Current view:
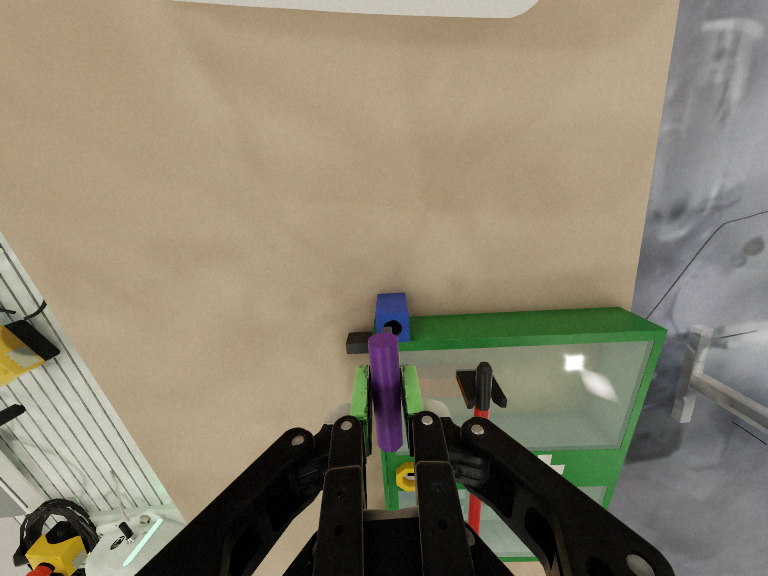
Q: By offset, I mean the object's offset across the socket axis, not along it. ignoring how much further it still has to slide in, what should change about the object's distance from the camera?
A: make it farther
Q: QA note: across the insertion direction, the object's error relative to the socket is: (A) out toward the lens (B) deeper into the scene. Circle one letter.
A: A
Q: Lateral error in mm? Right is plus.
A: -4.7 mm
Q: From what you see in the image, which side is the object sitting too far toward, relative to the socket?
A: The left
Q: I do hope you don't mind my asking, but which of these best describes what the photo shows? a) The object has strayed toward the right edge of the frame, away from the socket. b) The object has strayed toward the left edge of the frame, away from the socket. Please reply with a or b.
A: b
